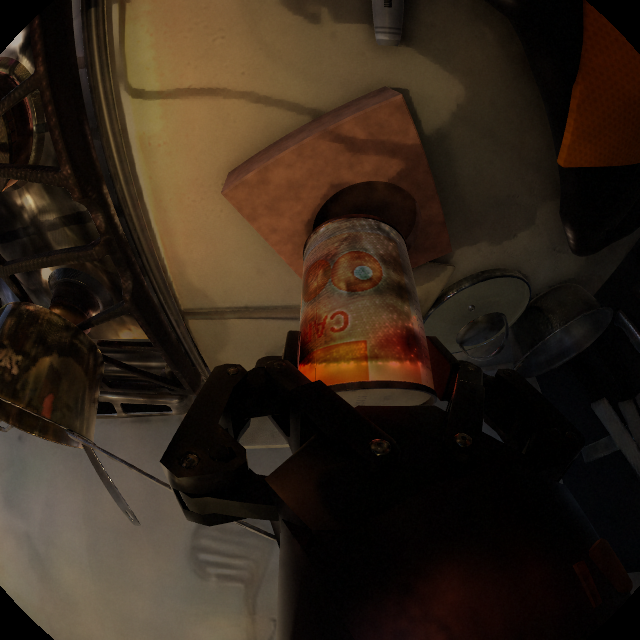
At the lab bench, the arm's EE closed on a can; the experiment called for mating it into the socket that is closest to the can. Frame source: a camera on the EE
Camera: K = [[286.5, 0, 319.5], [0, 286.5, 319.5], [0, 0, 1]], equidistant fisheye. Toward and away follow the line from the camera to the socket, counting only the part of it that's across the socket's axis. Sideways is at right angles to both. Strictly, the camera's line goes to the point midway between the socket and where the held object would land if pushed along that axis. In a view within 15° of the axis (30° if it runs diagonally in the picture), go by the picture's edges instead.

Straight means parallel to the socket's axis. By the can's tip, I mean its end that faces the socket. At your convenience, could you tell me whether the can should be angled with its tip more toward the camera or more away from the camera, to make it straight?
Away
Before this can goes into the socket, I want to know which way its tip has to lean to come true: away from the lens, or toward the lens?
Away from the lens
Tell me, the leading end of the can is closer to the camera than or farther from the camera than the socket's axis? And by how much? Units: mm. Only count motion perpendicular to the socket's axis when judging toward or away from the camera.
Farther, 10.6 mm
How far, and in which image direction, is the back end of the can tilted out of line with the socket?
8° to the left
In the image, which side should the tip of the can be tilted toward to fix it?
Left
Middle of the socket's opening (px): (368, 231)
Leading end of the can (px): (355, 254)
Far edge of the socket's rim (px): (379, 268)
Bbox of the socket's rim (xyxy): [312, 180, 421, 271]
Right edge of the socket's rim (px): (421, 215)
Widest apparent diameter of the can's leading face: 104 px
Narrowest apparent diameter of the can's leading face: 73 px
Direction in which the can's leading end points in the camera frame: [0.01, -0.85, 0.52]
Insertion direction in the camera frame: [-0.10, -0.80, 0.59]
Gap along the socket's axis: 8.1 mm
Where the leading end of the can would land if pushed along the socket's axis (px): (353, 247)
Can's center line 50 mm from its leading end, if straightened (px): (370, 309)
